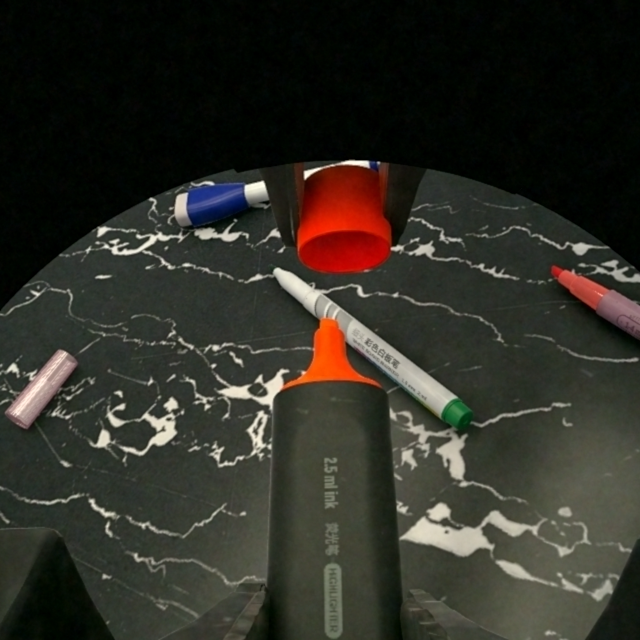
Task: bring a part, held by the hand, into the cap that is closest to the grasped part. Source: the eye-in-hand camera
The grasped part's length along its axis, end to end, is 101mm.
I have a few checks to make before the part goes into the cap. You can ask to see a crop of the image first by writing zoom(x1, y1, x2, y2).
zoom(170, 140, 430, 400)
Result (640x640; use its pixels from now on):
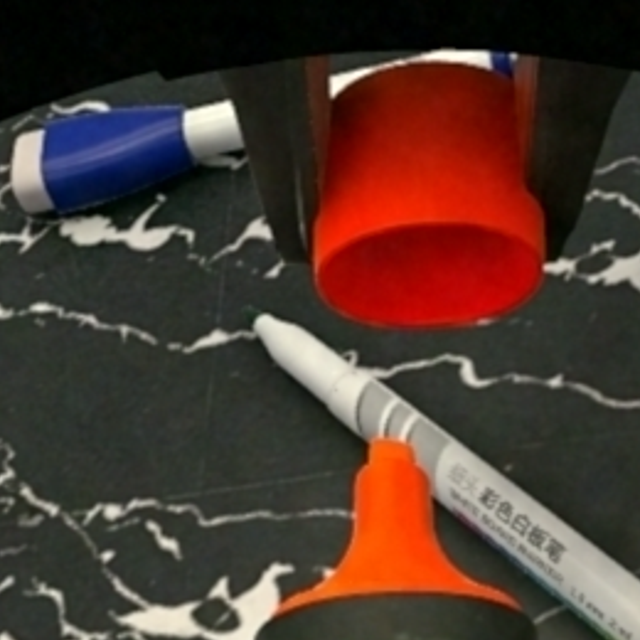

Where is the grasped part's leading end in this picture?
[391, 437]

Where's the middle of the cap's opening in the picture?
[429, 276]

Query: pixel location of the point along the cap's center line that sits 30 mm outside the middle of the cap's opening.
[433, 469]

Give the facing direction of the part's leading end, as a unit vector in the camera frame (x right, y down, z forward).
[0.00, -0.73, 0.68]

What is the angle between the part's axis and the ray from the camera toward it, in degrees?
47

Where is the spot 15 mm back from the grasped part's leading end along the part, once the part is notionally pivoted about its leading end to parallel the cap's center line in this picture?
[391, 548]

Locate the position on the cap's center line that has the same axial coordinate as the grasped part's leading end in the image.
[432, 451]

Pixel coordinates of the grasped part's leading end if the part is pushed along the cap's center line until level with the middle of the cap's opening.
[392, 262]

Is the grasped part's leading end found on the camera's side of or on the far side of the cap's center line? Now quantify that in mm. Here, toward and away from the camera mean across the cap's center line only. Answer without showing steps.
2.2 mm to the camera's side

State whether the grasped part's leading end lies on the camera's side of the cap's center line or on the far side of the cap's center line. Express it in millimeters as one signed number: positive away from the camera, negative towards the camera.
-2.2

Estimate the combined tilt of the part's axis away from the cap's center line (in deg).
1
